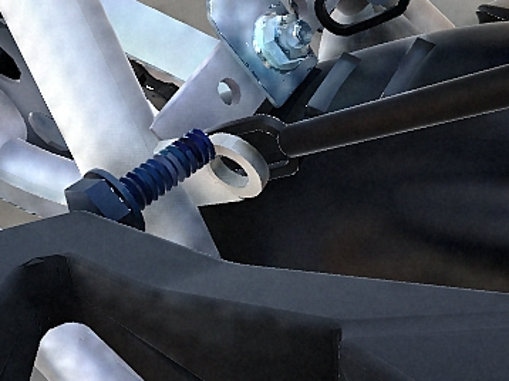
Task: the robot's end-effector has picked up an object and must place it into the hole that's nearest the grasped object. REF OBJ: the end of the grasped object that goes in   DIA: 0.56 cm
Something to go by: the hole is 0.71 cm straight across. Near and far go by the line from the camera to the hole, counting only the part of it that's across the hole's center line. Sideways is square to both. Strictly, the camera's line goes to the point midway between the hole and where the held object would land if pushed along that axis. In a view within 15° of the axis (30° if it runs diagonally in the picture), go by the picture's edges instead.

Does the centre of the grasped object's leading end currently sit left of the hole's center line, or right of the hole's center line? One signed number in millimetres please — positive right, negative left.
-5.9
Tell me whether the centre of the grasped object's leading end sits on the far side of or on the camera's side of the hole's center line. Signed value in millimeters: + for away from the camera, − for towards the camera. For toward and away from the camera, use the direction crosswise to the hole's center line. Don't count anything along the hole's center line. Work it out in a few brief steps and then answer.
Leading end at [202, 145], hole at [229, 171]
Gap along the axis ≈ 2.6 mm
Pushed straight in, it lands at [210, 133]
Its miss has a component of 19.3 px towards the camera
Scale that way ≈ 3.48 px/mm
Offset = 19.3 / 3.48 = 5.5 mm
Answer: -5.5
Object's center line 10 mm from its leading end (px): [153, 178]
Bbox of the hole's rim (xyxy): [209, 155, 248, 187]
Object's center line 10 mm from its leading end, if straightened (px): [166, 190]
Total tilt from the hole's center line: 14 degrees
